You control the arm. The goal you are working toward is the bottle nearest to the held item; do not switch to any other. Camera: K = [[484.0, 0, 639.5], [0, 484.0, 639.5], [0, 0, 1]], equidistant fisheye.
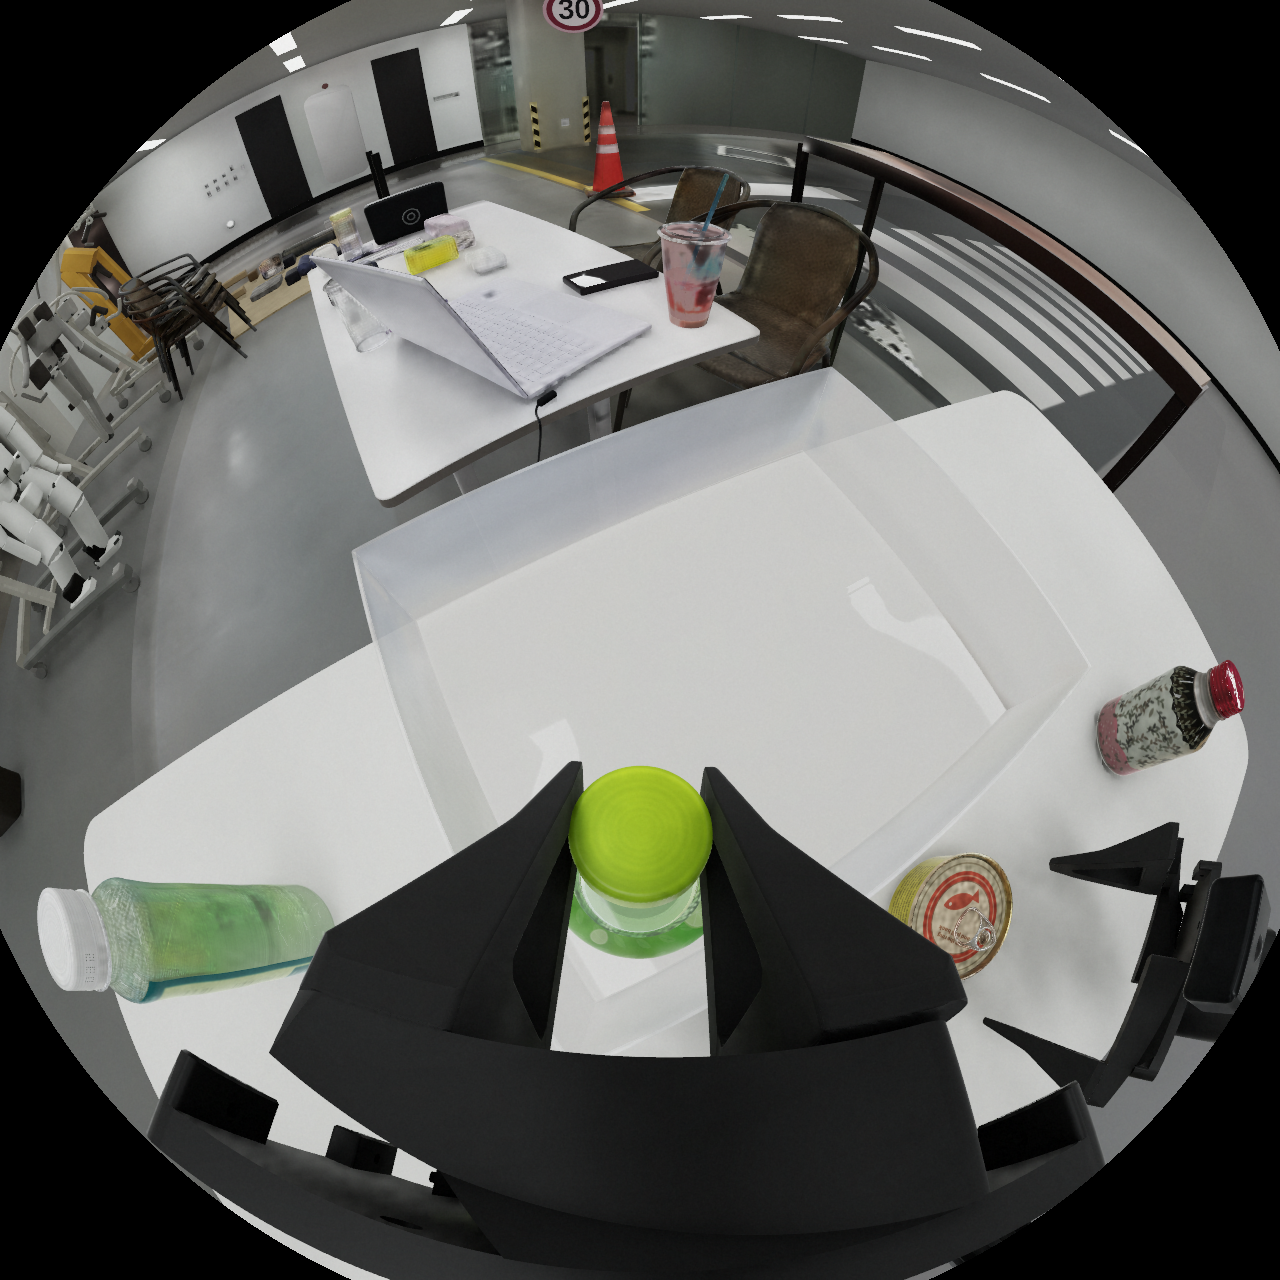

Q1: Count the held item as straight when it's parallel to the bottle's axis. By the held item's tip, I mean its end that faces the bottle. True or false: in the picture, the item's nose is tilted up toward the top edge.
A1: False

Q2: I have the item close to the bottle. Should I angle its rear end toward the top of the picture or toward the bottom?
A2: Bottom

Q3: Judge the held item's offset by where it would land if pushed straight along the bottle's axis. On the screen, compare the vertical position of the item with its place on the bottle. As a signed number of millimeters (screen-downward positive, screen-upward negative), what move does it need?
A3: +9.1 mm

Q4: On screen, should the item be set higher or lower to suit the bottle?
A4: lower
